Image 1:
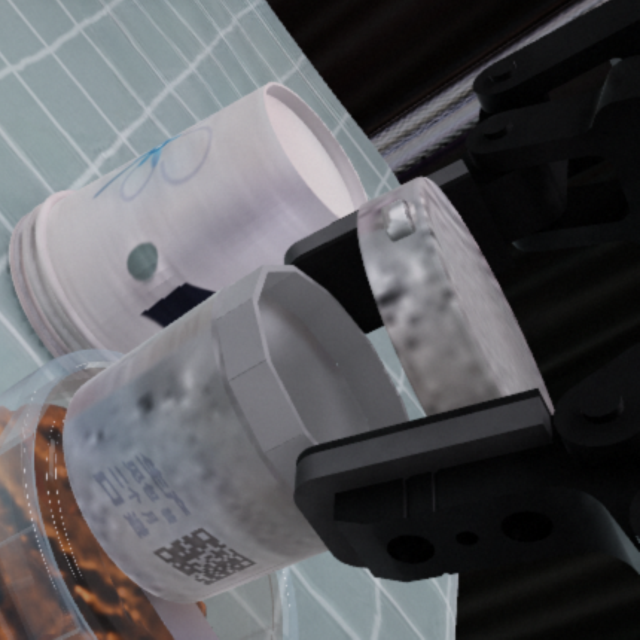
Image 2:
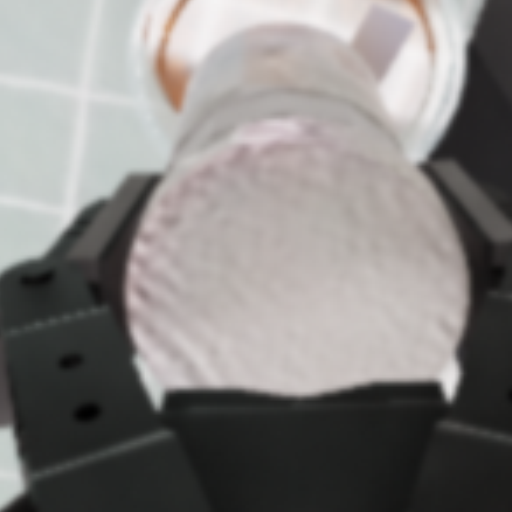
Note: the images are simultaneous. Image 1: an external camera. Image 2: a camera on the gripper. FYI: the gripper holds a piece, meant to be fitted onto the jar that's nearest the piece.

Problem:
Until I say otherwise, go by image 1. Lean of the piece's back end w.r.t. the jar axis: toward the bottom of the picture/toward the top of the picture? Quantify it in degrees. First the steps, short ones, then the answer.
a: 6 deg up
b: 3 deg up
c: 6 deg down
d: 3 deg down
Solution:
Leading end at (433, 351)
10 mm back along its center line: (492, 327)
If it were straight, that would be at (488, 322)
The difference has a component of 6.5 px toward the bottom of the picture
At about 6.31 px/mm, that's 6.5 / 6.31 = 1.0 mm
Its back end leans asin(1.0 / 10) = 6° that way, so its leading end points toward the top of the picture
Final answer: c

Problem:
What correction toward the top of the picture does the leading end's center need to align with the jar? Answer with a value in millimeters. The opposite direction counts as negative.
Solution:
2.6

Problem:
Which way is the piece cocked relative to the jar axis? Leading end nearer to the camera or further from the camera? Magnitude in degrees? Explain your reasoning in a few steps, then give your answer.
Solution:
Leading end at (433, 351)
10 mm back along its center line: (492, 327)
If it were straight, that would be at (488, 322)
The difference has a component of 1.5 px further from the camera
At about 1.51 px/mm, that's 1.5 / 1.51 = 1.0 mm
Its back end leans asin(1.0 / 10) = 6° that way, so its leading end points nearer to the camera
Final answer: nearer, 6 deg
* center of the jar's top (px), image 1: (341, 382)
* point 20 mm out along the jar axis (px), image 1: (443, 327)
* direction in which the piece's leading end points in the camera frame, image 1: [-0.80, 0.40, 0.46]
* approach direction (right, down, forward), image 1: [-0.70, 0.48, 0.53]
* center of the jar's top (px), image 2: (289, 224)
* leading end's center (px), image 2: (294, 266)
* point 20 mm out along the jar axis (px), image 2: (294, 296)
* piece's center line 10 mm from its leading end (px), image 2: (296, 300)
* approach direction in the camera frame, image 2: [-0.02, -0.42, 0.91]
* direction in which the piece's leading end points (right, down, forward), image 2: [0.00, -0.29, 0.96]
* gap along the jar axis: 16.1 mm
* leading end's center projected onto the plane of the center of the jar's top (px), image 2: (290, 211)
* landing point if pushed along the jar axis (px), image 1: (352, 394)

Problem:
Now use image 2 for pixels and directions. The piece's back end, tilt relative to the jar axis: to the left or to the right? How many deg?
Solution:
left, 1 deg

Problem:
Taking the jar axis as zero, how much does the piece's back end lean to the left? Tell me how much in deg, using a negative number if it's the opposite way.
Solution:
1
